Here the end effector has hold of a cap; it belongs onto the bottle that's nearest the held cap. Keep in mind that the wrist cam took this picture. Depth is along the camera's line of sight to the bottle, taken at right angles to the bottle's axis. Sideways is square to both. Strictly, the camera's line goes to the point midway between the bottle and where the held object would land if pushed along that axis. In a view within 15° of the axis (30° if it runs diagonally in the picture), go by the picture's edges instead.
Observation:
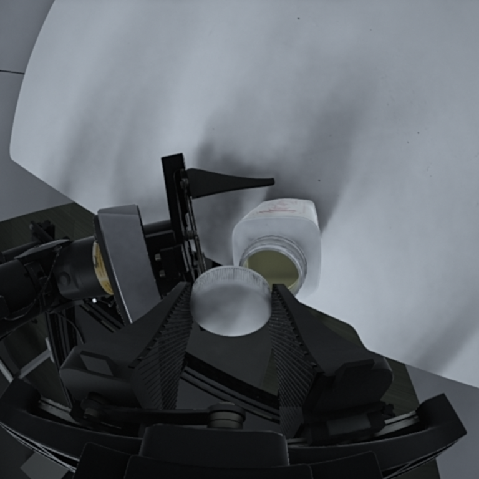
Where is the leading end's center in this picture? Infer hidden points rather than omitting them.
[231, 296]
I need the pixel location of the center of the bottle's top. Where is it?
[269, 278]
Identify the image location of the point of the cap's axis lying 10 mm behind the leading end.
[230, 311]
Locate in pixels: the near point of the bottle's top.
[283, 251]
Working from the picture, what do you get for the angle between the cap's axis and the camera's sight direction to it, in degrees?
44.9 deg
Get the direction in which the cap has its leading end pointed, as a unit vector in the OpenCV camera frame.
[0.00, -0.52, 0.85]
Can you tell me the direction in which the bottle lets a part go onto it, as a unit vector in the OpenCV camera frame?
[0.27, -0.27, 0.92]
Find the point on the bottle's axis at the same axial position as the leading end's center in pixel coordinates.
[263, 293]
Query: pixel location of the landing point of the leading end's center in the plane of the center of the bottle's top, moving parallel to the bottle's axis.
[240, 282]
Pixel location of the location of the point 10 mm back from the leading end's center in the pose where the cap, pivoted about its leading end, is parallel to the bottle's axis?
[225, 306]
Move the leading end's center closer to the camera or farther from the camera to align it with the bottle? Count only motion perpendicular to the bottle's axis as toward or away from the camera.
Closer
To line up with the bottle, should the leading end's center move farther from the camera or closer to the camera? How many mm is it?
Closer, 10.2 mm
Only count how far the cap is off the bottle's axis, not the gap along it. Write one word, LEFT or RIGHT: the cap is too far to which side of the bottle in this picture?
LEFT
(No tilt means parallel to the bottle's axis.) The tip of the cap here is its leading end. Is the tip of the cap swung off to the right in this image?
No.
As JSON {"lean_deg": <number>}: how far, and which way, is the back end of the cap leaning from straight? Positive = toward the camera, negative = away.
{"lean_deg": -8.5}
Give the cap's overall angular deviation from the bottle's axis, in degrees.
21.3 deg
